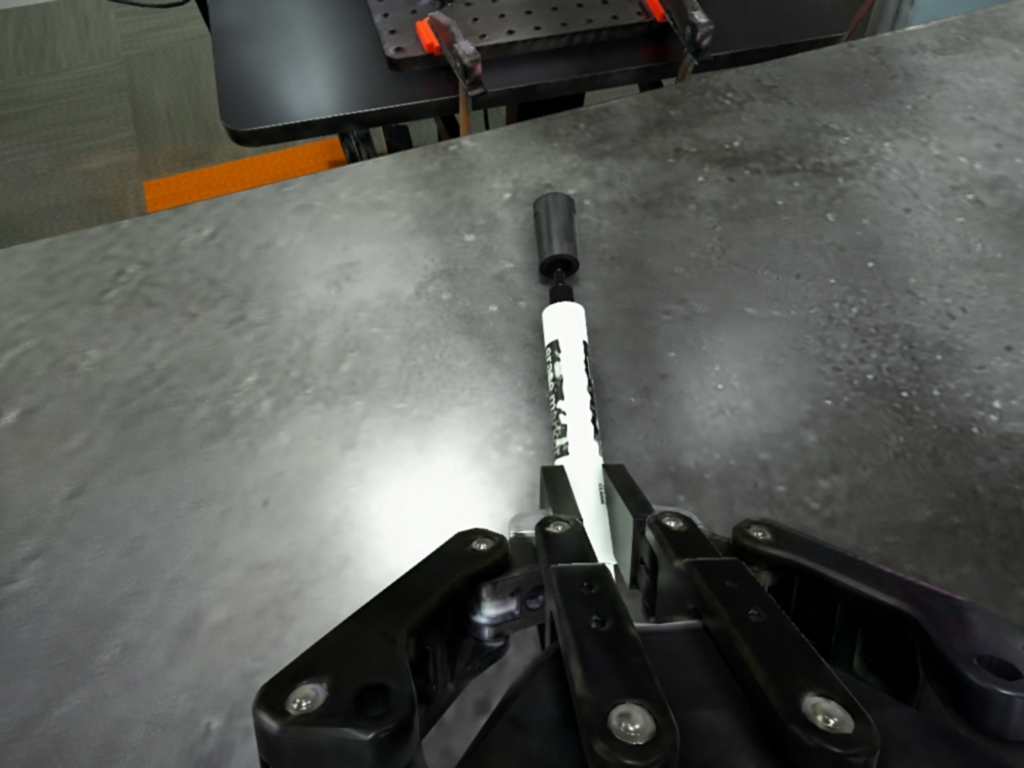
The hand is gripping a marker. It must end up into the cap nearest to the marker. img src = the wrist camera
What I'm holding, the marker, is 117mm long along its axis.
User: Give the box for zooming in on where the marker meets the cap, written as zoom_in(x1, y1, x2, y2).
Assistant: zoom_in(510, 230, 620, 340)
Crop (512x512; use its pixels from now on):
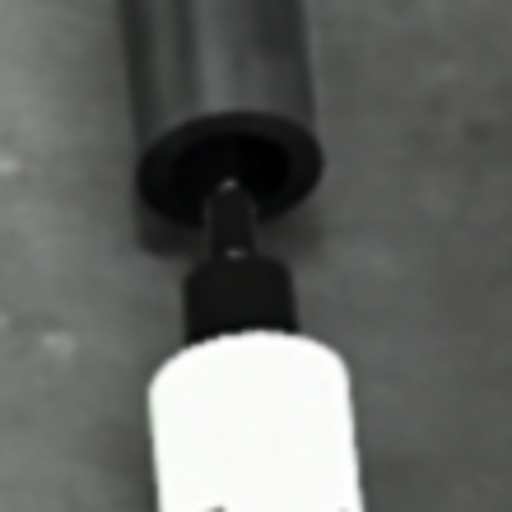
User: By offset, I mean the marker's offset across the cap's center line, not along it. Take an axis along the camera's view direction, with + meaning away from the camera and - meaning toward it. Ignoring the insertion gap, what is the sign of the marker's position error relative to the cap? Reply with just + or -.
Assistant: -
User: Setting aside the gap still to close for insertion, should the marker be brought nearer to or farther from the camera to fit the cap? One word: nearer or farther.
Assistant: farther
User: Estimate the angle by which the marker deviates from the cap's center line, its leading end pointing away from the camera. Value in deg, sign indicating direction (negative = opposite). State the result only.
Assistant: 0
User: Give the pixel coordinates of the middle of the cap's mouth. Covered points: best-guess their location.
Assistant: [229, 172]
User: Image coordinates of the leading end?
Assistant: [226, 182]
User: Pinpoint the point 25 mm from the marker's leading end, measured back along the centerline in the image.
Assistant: [252, 432]
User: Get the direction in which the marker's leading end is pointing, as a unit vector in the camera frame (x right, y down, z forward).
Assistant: [-0.04, -0.90, 0.43]
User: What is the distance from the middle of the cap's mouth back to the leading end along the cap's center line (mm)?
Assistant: 2.2 mm
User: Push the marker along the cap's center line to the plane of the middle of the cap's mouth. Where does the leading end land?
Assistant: [224, 161]
